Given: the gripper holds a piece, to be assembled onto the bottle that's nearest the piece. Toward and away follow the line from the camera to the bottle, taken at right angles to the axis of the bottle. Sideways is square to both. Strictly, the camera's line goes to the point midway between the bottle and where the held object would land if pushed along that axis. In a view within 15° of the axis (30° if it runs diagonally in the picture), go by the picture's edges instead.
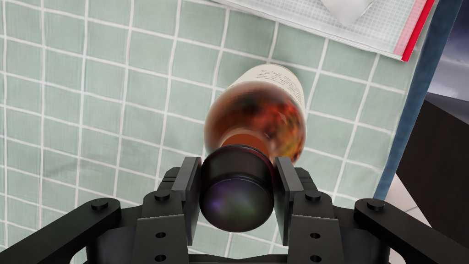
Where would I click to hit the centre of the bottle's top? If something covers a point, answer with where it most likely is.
(243, 158)
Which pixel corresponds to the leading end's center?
(237, 175)
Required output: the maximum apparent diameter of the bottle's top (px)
52 px
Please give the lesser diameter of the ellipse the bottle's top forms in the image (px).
47 px
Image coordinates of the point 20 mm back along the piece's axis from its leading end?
(236, 204)
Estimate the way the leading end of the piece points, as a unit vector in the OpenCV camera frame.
[0.03, -0.47, 0.88]
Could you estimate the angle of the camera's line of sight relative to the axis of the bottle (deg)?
22°
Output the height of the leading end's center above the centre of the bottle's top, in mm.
22.1 mm
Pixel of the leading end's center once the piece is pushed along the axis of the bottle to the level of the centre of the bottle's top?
(244, 158)
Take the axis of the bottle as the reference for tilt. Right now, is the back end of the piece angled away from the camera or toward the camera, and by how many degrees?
Away from the camera, 8 degrees
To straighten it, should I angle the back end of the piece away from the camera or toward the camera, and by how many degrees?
Toward the camera, 8 degrees
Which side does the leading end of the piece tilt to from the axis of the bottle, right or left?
Left
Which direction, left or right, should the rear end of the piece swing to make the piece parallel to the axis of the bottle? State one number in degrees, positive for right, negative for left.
-12
